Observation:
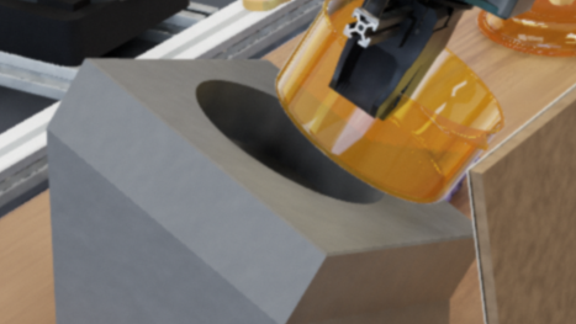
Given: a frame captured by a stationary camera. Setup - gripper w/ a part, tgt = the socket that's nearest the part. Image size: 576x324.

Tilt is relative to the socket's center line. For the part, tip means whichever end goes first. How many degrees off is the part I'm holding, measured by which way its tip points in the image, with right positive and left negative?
-4.5°

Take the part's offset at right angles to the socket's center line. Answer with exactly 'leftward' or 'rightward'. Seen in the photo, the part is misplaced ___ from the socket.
rightward

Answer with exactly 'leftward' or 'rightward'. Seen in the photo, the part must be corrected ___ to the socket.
leftward

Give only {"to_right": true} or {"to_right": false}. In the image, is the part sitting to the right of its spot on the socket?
{"to_right": true}

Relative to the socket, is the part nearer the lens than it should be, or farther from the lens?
Farther

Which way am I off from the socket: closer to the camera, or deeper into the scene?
Deeper into the scene.

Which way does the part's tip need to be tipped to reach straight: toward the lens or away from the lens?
Toward the lens, by 2.2°.

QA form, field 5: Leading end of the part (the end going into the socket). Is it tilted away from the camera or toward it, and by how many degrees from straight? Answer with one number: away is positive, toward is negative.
2.2°

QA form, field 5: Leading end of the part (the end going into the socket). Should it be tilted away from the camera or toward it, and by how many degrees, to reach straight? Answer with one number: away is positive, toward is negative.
-2.2°
